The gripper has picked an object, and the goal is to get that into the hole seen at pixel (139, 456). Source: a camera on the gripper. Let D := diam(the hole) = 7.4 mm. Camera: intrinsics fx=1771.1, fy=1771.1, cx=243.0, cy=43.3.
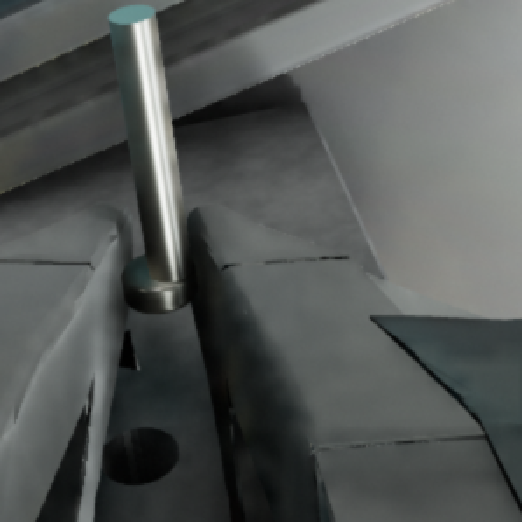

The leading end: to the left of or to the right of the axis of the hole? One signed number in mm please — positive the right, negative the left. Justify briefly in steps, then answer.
Leading end at (162, 296), hole at (139, 456)
Gap along the axis ≈ 14.3 mm
Pushed straight in, it lands at (180, 412)
Its miss has a component of 47.3 px to the right
Scale that way ≈ 10.68 px/mm
Offset = 47.3 / 10.68 = 4.4 mm
Answer: 4.4

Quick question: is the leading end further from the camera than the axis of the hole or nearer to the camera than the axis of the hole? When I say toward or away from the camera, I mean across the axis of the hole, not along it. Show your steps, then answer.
Leading end at (162, 296), hole at (139, 456)
Gap along the axis ≈ 14.3 mm
Pushed straight in, it lands at (180, 412)
Its miss has a component of 35.2 px further from the camera
Scale that way ≈ 7.4 px/mm
Offset = 35.2 / 7.4 = 4.8 mm
Answer: Further

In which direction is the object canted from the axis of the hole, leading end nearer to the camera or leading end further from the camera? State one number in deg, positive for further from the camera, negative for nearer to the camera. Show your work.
Leading end at (162, 296)
20 mm back along its center line: (131, 99)
If it were straight, that would be at (133, 113)
The difference has a component of 15.6 px further from the camera
At about 6.27 px/mm, that's 15.6 / 6.27 = 2.5 mm
Its back end leans asin(2.5 / 20) = 7° that way, so its leading end points nearer to the camera
Answer: -7
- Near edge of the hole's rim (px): (144, 484)
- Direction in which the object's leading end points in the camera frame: [0.11, 0.91, 0.40]
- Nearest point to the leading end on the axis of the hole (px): (118, 338)
